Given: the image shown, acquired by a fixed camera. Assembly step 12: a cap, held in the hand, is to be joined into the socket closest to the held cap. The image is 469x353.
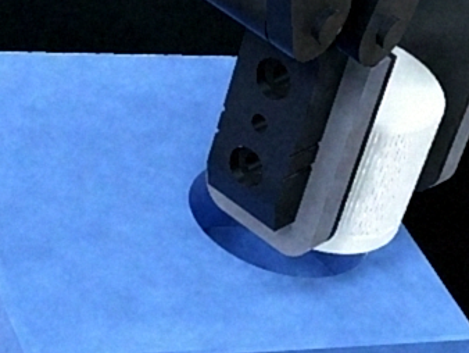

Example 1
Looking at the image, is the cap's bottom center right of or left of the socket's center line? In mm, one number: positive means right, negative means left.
5
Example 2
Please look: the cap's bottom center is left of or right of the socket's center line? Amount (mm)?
5 mm right
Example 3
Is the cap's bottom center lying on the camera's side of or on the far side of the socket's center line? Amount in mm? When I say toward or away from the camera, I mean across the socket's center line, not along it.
4 mm to the camera's side
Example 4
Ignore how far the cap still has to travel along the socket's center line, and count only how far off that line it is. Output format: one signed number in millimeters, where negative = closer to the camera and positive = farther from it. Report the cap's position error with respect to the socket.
-4
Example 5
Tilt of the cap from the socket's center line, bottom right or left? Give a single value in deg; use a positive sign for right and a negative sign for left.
0.0
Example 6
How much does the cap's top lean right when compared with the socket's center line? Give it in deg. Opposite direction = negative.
0.0
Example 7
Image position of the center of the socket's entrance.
(280, 216)
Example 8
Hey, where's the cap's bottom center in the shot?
(315, 198)
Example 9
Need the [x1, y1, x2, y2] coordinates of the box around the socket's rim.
[188, 159, 370, 277]
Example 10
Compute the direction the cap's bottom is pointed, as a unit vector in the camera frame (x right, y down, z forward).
[-0.27, 0.79, 0.55]
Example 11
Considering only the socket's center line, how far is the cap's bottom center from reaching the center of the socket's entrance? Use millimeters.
8 mm
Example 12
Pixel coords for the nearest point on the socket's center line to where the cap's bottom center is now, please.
(293, 178)
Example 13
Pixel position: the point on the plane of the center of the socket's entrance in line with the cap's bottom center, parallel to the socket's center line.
(302, 236)
